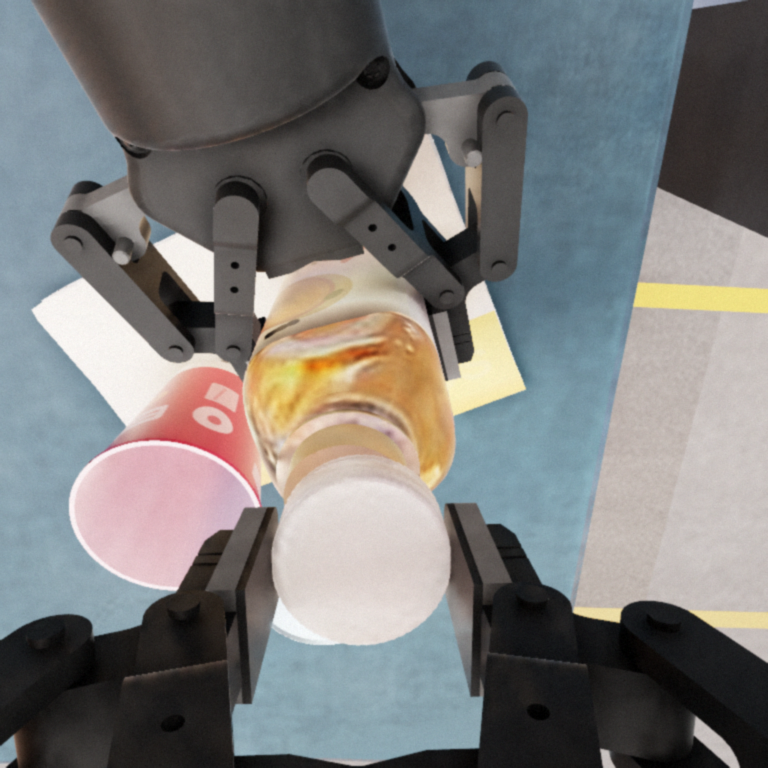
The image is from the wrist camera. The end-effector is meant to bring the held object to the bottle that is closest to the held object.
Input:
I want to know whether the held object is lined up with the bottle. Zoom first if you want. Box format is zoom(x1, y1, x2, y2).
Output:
zoom(250, 410, 510, 670)
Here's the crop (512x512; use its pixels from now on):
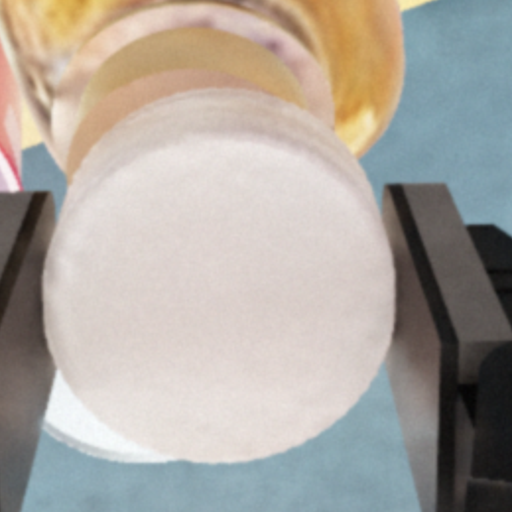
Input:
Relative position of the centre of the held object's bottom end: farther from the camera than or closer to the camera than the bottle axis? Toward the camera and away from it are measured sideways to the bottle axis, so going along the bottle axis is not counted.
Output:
Farther
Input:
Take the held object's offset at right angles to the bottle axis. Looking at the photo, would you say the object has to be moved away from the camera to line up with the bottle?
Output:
No
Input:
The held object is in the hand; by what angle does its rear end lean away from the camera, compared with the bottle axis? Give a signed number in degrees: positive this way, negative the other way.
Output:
-16
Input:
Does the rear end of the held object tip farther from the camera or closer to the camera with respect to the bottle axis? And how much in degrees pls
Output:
Closer, 16 deg
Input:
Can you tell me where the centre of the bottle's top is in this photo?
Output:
(192, 176)
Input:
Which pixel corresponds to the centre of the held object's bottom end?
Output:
(220, 240)
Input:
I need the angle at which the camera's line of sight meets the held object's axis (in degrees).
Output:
25 deg
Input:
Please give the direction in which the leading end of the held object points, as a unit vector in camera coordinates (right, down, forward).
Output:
[-0.03, -0.20, 0.98]
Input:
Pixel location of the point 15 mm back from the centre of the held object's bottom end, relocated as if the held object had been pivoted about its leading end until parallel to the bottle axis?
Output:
(217, 331)
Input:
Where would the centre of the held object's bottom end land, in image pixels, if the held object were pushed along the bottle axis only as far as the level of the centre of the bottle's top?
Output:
(222, 187)
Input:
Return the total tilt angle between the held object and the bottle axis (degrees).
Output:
16 deg
